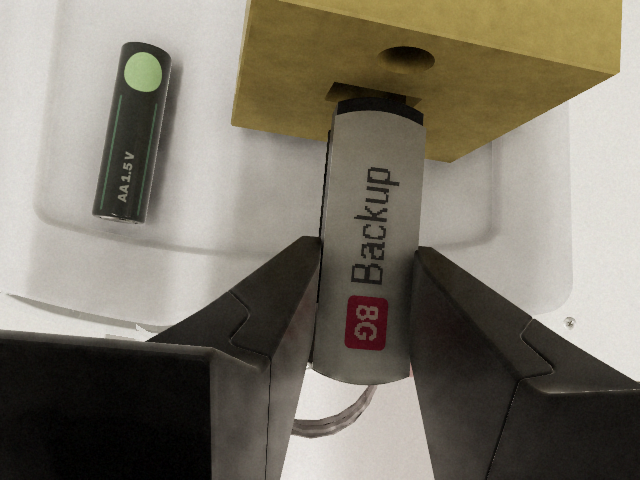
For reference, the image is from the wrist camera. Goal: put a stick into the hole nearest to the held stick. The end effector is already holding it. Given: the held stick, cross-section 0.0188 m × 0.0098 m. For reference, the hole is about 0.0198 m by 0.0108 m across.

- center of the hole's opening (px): (371, 99)
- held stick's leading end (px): (377, 104)
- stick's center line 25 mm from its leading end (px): (368, 220)
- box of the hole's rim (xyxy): [323, 81, 423, 115]
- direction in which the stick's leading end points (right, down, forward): [0.09, -0.99, 0.13]
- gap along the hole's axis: 3 mm
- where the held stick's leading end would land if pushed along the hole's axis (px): (379, 89)
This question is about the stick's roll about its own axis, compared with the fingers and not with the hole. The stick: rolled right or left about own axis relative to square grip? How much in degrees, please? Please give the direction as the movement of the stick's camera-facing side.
7° right
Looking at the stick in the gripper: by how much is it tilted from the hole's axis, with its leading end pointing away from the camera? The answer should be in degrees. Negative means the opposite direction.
0
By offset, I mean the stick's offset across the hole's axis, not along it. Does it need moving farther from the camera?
Yes.
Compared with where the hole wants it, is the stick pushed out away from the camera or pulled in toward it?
Pulled in
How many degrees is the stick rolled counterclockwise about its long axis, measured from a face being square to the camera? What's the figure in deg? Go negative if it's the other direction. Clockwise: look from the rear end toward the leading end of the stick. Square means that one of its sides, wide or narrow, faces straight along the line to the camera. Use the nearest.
-13
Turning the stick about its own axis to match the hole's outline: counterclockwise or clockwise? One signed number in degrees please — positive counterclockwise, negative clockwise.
-4
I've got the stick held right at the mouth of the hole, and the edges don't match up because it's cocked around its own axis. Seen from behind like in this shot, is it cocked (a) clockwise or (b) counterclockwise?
b
